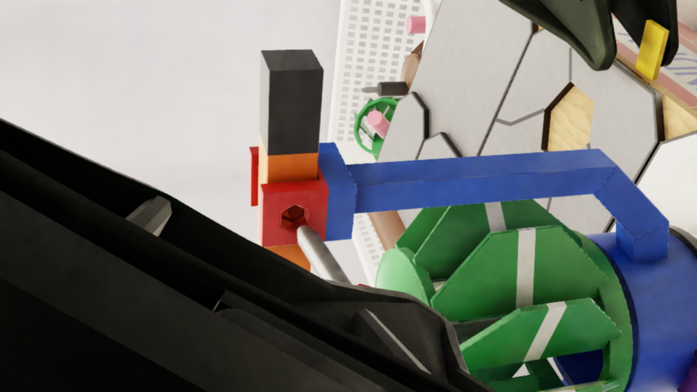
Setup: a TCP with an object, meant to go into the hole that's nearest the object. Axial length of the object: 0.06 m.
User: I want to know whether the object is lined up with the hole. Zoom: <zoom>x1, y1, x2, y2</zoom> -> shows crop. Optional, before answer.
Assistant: <zoom>260, 190, 360, 290</zoom>
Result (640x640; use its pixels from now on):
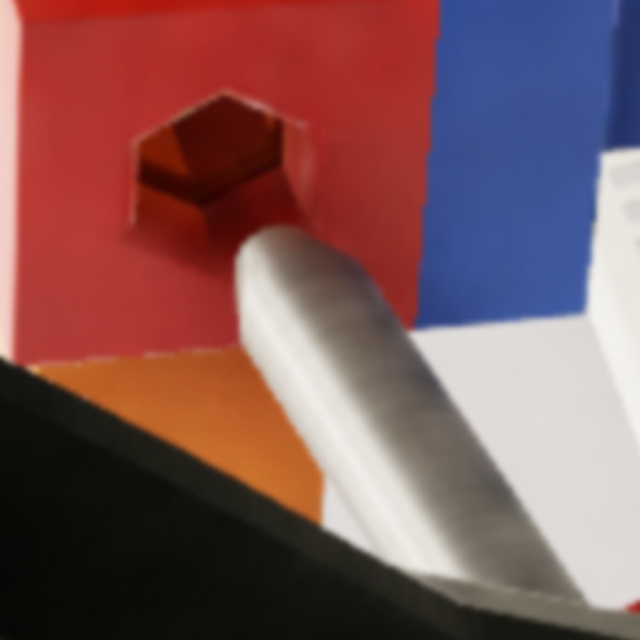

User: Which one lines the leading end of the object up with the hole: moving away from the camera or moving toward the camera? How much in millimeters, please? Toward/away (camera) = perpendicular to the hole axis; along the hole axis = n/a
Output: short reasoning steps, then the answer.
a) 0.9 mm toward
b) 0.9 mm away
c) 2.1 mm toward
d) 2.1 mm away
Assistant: Leading end at (270, 253), hole at (222, 185)
Gap along the axis ≈ 2.9 mm
Pushed straight in, it lands at (256, 214)
Its miss has a component of 38.6 px away from the camera
Scale that way ≈ 18.58 px/mm
Offset = 38.6 / 18.58 = 2.1 mm
Final answer: c

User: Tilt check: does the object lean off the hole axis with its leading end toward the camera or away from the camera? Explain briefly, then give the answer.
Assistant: If it were straight, the object would be seen about 38° from end-on
It's seen about 44° from end-on
Its rear end leans 44 - 38 = 6° away from the camera, so its leading end points toward the camera
Final answer: Toward

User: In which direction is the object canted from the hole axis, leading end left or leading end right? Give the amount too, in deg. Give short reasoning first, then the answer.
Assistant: Leading end at (270, 253)
20 mm back along its center line: (461, 549)
If it were straight, that would be at (376, 549)
The difference has a component of 81.2 px right
At about 25.55 px/mm, that's 81.2 / 25.55 = 3.2 mm
Its rear end leans asin(3.2 / 20) = 9° that way, so its leading end points left
Final answer: Left, 9°
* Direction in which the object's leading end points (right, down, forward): [-0.42, -0.55, 0.72]
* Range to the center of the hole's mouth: 19.8 cm
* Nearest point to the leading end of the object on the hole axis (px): (236, 224)
